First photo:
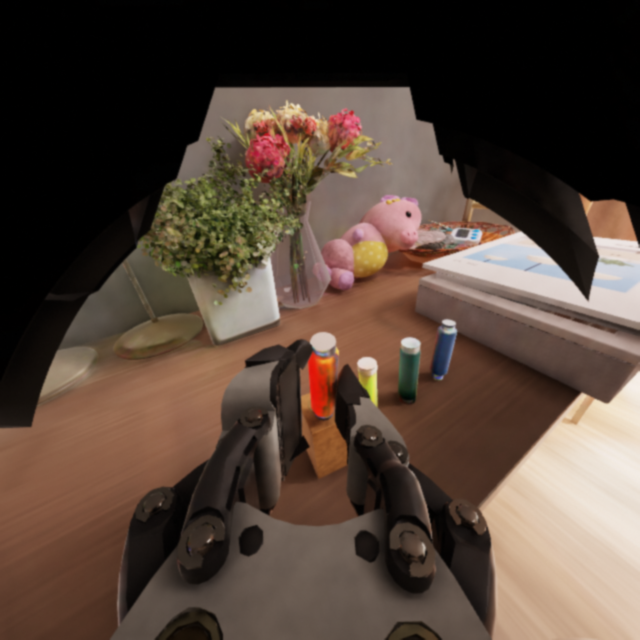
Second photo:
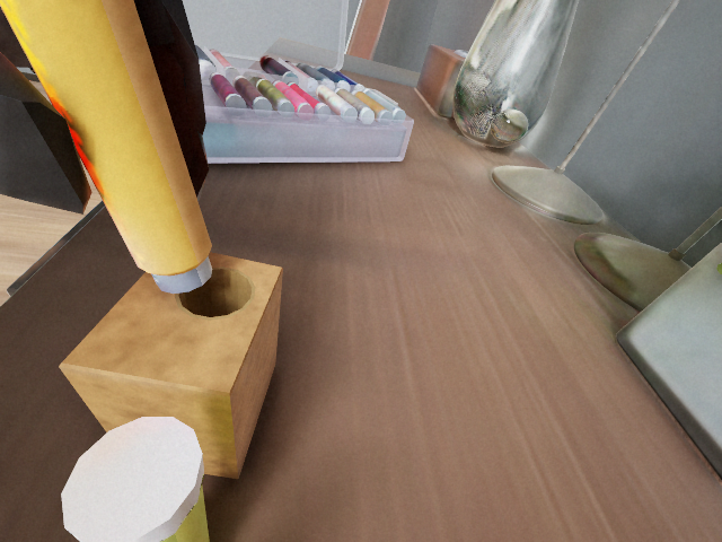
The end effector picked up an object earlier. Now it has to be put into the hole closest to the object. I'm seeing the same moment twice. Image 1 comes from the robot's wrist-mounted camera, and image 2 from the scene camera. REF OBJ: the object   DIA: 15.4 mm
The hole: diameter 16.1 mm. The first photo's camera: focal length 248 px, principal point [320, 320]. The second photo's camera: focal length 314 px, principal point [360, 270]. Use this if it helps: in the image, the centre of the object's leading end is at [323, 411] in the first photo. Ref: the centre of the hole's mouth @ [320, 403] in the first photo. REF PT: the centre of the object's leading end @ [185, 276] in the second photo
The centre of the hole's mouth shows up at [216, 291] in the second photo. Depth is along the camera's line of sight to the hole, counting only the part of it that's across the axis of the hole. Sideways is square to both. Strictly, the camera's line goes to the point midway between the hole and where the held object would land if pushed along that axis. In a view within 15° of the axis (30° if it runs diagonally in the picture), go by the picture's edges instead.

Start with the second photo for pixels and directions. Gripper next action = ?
Swing the object's upper end 9 degrees right and 6 degrees toward the camera, pivoting on its bottom. Move the object 6.2 mm right and 5.0 mm toward the camera. Then push it straight in.

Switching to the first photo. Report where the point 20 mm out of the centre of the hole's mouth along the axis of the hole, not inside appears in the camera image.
[318, 381]

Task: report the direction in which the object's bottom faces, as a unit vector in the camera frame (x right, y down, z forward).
[0.02, 0.76, 0.65]

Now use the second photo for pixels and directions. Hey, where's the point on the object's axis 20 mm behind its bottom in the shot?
[153, 199]

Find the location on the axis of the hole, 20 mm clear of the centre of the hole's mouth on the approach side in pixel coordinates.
[209, 221]

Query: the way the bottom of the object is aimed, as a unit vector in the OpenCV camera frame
[-0.03, 0.77, 0.63]

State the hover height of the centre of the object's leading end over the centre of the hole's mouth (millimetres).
1.6

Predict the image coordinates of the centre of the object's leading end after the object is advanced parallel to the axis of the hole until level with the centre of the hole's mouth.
[186, 281]

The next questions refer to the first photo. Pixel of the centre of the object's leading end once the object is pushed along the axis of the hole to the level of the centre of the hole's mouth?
[324, 413]
